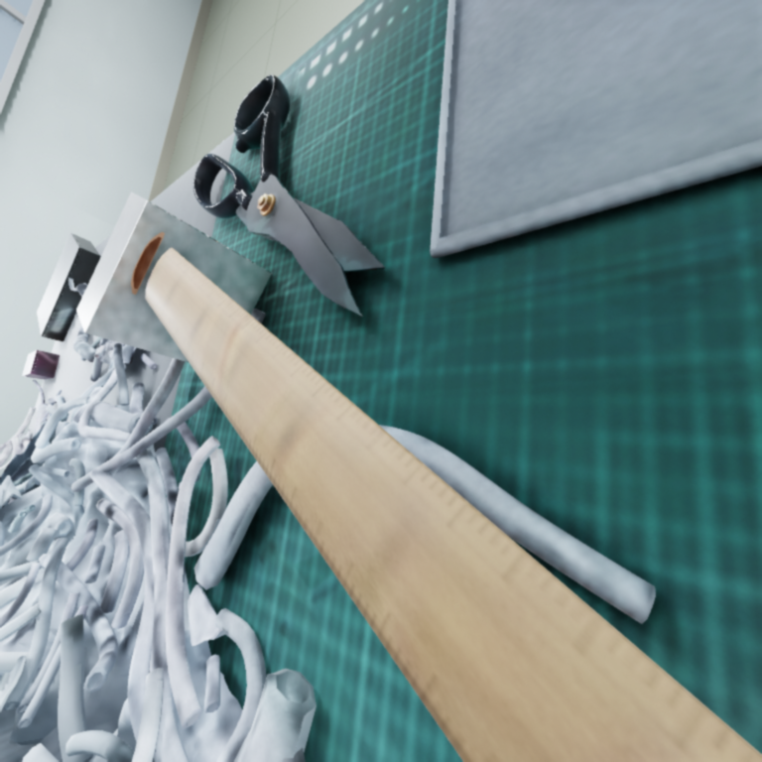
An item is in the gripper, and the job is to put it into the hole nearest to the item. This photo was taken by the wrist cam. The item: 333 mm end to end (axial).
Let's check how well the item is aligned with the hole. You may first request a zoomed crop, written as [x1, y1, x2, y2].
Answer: [100, 190, 270, 360]
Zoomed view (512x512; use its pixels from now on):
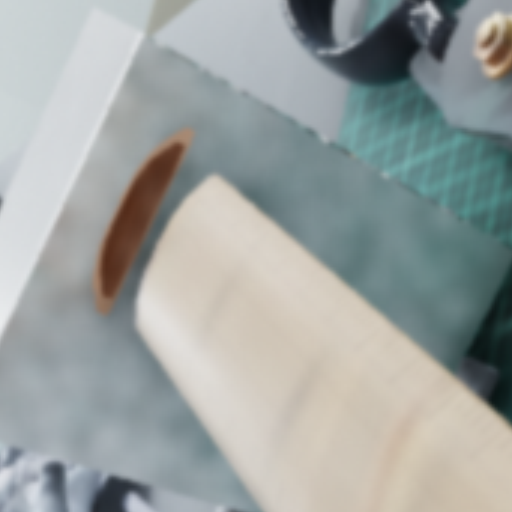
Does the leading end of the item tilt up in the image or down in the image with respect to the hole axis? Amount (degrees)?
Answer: 1° up
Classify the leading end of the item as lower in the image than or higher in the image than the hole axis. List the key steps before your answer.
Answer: Leading end at (169, 249), hole at (133, 216)
Gap along the axis ≈ 13.9 mm
Pushed straight in, it lands at (147, 228)
Its miss has a component of 13.4 px down in the image
Scale that way ≈ 6.78 px/mm
Offset = 13.4 / 6.78 = 2.0 mm
Final answer: Lower
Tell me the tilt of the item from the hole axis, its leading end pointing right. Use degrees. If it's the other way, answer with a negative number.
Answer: 1
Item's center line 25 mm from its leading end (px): (213, 299)
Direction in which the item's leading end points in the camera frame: [-0.63, -0.46, 0.63]
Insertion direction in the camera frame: [-0.65, -0.44, 0.63]
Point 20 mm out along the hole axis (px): (166, 248)
